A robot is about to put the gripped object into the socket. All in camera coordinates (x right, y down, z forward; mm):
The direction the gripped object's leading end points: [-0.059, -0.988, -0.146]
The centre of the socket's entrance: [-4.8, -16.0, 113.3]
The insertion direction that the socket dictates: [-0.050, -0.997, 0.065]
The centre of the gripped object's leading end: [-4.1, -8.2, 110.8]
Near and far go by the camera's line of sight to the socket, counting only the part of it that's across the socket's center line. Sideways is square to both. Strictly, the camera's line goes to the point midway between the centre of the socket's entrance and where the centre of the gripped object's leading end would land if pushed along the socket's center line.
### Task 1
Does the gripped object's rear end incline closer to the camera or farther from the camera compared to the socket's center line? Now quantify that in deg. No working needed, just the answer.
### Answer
farther, 12°

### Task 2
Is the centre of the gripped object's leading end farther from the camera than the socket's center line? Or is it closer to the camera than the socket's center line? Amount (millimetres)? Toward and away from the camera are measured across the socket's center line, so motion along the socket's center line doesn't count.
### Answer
closer, 2.0 mm

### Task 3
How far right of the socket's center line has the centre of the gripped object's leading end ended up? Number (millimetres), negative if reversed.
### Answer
0.2

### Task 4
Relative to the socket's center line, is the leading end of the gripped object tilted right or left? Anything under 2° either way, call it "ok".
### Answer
ok
